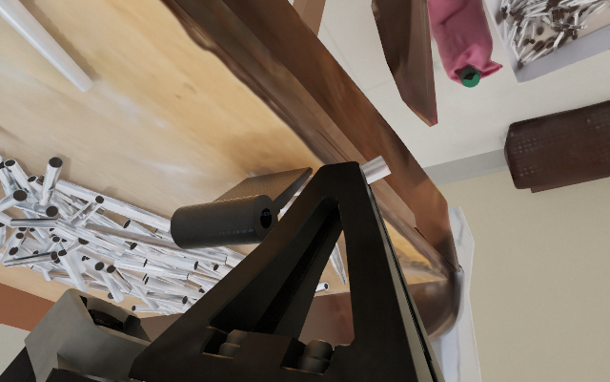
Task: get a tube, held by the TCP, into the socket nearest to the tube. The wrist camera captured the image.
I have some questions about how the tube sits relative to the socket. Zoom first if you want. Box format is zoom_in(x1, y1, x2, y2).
zoom_in(210, 160, 310, 260)
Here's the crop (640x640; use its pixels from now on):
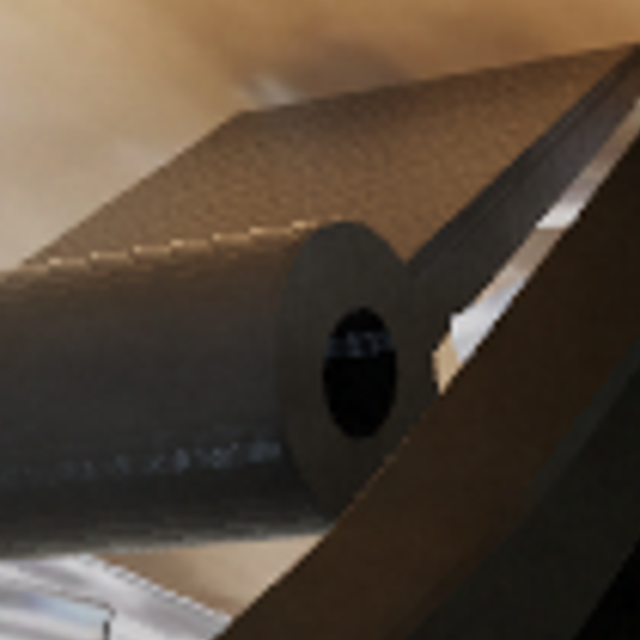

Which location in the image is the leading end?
(473, 358)

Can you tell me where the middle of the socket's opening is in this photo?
(361, 373)

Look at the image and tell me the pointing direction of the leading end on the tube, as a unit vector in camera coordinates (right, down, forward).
[-0.87, 0.45, 0.19]

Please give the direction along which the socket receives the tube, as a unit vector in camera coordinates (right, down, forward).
[-0.90, 0.13, 0.42]

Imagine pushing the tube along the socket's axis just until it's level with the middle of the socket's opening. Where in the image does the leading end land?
(356, 372)

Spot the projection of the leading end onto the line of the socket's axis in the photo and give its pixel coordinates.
(478, 360)

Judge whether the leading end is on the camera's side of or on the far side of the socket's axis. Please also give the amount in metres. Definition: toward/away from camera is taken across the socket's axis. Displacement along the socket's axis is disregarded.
Camera's side, 0.0005 m

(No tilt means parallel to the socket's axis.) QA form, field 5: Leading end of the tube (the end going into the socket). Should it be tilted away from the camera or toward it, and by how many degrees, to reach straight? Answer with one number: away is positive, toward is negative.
11°

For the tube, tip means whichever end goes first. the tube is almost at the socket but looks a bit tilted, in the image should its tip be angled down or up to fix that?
its tip should be angled up.

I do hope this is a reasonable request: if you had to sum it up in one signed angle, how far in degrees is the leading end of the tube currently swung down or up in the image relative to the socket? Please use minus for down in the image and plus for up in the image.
-19°

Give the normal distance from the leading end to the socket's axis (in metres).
0.0005 m
